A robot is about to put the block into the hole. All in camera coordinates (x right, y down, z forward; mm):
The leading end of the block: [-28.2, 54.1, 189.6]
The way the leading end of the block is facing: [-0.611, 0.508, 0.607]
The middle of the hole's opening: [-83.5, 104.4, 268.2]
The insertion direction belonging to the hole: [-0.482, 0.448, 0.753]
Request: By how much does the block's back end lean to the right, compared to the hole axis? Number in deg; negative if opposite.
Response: 9
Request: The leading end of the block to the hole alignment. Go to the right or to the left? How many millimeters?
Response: 3 mm left
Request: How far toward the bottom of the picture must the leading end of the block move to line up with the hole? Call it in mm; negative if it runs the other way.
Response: 3
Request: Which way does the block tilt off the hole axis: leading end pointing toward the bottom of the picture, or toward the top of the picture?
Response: down
